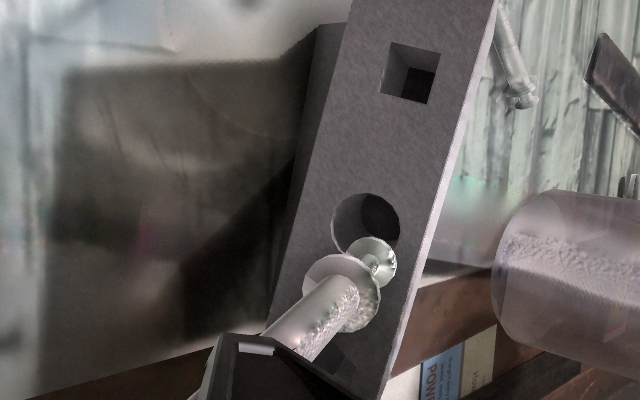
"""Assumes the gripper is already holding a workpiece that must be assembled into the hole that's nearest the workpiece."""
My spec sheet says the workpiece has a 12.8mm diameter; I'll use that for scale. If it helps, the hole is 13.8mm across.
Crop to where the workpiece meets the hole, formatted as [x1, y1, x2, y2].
[250, 140, 480, 370]
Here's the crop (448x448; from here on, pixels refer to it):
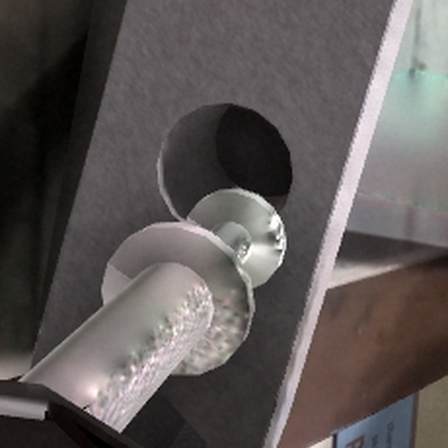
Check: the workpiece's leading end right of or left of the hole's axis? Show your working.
Leading end at [236, 237], hole at [223, 171]
Gap along the axis ≈ 5.1 mm
Pushed straight in, it lands at [244, 229]
Its miss has a component of 20.9 px right
Scale that way ≈ 9.73 px/mm
Offset = 20.9 / 9.73 = 2.1 mm
Answer: right
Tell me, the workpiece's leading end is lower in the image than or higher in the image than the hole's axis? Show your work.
Leading end at [236, 237], hole at [223, 171]
Gap along the axis ≈ 5.1 mm
Pushed straight in, it lands at [244, 229]
Its miss has a component of 56.6 px down in the image
Scale that way ≈ 9.76 px/mm
Offset = 56.6 / 9.76 = 5.8 mm
Answer: lower
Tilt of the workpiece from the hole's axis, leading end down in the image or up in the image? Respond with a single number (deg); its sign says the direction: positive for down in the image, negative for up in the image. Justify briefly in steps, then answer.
Leading end at [236, 237]
30 mm back along its center line: [124, 352]
If it were straight, that would be at [166, 307]
The difference has a component of 49.5 px down in the image
At about 13.46 px/mm, that's 49.5 / 13.46 = 3.7 mm
Its back end leans asin(3.7 / 30) = 7° that way, so its leading end points up in the image
Answer: -7
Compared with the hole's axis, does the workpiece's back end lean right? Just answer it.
no
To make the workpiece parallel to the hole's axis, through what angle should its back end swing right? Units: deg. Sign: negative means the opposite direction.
6
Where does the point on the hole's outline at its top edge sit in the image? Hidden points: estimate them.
[224, 102]
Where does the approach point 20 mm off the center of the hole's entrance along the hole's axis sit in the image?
[182, 198]
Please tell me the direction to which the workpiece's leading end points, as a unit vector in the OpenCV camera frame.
[0.35, -0.19, 0.92]
